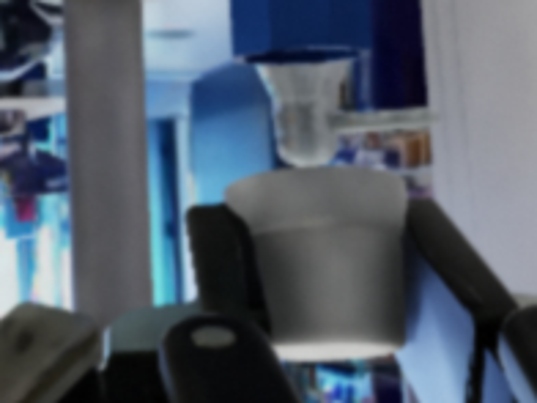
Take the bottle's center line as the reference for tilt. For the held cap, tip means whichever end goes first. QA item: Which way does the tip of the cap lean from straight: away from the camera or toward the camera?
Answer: The tip leans 13° away from the camera.
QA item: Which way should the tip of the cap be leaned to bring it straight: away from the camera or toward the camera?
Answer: The tip should be leaned 13° toward the camera.
